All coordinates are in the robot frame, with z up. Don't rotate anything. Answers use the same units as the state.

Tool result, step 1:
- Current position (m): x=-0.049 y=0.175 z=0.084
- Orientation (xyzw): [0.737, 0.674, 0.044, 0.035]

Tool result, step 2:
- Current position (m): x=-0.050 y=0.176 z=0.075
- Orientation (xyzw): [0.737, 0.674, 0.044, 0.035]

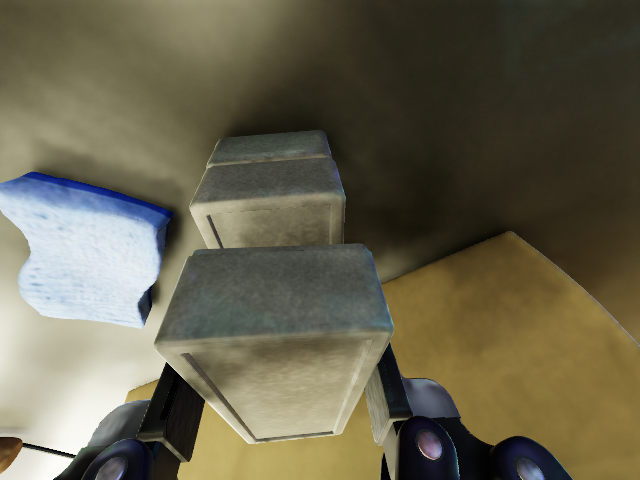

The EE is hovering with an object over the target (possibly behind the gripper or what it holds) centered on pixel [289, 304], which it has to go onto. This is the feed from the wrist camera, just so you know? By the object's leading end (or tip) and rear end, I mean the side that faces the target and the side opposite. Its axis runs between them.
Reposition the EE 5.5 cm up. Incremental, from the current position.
x=0.000 y=0.000 z=0.055
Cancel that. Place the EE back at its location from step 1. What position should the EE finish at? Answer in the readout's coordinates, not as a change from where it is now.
x=-0.049 y=0.175 z=0.084
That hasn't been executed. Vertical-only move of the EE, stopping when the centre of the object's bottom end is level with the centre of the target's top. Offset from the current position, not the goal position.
x=0.000 y=0.000 z=-0.016
